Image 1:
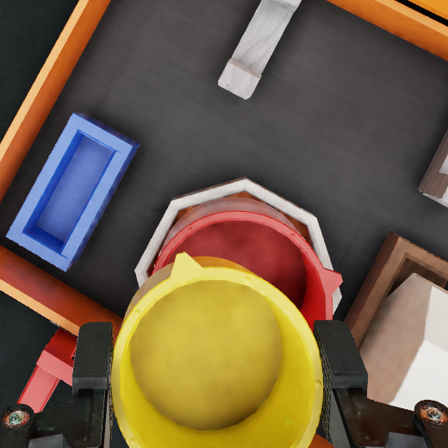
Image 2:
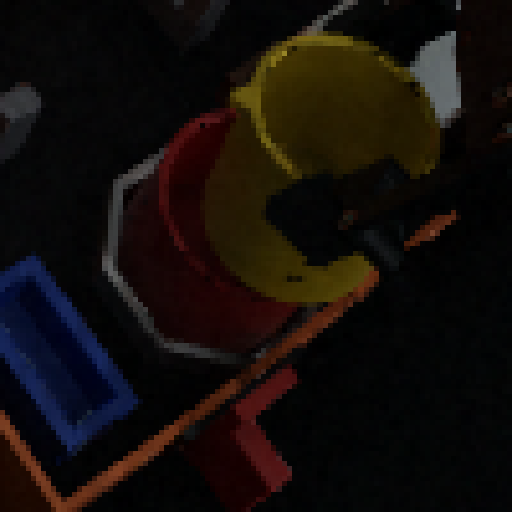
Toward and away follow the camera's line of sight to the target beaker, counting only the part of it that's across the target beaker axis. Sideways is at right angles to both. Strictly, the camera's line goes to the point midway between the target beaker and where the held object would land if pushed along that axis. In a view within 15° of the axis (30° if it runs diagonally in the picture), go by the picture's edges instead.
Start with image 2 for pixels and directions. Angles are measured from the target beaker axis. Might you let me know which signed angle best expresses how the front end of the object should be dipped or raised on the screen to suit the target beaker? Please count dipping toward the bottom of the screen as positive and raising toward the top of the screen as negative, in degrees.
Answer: -8°

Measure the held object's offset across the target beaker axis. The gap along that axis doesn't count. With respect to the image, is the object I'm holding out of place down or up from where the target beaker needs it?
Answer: down
